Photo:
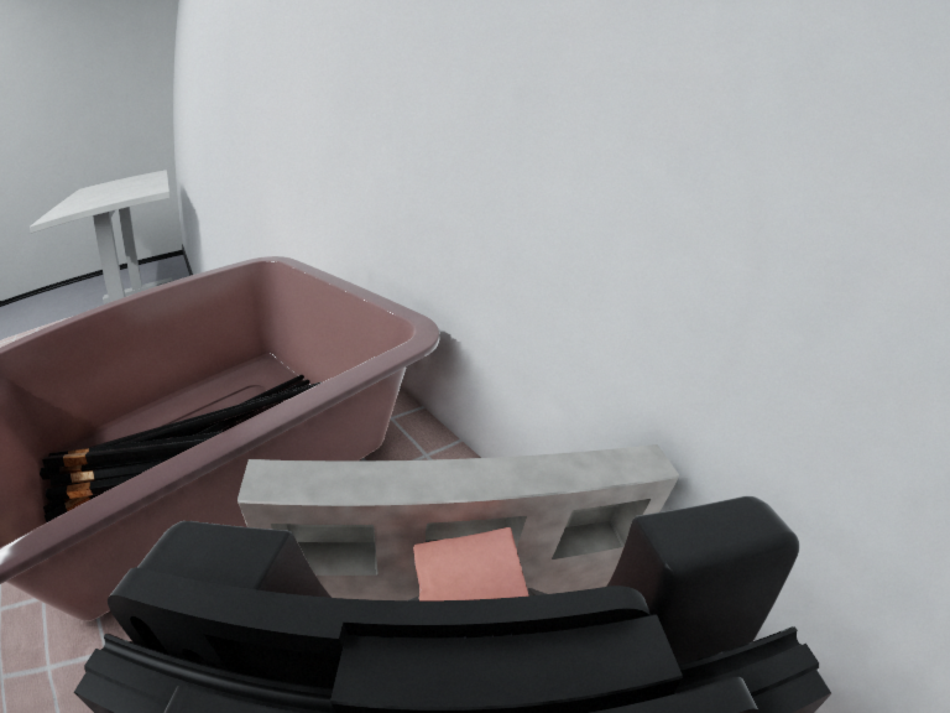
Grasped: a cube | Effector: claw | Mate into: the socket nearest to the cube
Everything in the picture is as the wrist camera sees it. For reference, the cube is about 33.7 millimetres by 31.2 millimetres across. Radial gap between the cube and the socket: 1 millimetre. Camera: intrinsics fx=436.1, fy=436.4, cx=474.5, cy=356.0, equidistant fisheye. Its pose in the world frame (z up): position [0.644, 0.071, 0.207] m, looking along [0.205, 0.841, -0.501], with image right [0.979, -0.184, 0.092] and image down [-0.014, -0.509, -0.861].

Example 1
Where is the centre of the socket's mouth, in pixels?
(472, 546)
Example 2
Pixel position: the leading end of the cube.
(466, 555)
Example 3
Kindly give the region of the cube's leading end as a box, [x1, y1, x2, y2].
[412, 525, 512, 579]
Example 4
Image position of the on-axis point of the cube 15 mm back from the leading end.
(473, 591)
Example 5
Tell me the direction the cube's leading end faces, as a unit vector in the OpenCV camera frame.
[-0.17, -0.58, 0.80]
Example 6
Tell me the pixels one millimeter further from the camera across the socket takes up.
1.4
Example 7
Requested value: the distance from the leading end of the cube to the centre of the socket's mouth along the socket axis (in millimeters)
3.3 mm
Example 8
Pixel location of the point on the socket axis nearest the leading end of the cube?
(474, 553)
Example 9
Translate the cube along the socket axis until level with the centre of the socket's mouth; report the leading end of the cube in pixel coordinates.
(464, 548)
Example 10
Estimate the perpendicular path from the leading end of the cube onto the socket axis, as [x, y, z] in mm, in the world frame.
[3.0, 0.0, 0.4]
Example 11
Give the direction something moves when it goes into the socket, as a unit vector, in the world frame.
[0.00, 1.00, 0.00]
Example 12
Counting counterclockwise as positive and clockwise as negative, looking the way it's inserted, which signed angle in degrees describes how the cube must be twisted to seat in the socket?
-13°
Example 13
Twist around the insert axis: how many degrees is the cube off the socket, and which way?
13°, counterclockwise
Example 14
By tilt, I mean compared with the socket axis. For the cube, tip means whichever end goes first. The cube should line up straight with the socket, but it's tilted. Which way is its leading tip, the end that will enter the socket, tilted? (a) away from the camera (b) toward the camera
b
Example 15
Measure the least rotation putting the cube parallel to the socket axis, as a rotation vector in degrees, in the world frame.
[-5, 0, 0]
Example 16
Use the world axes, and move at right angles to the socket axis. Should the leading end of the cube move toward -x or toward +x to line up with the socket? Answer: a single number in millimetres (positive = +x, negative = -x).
3.0
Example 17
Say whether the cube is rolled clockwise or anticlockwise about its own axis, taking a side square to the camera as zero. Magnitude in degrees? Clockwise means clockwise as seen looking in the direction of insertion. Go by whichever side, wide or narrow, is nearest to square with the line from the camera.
anticlockwise, 1 degree
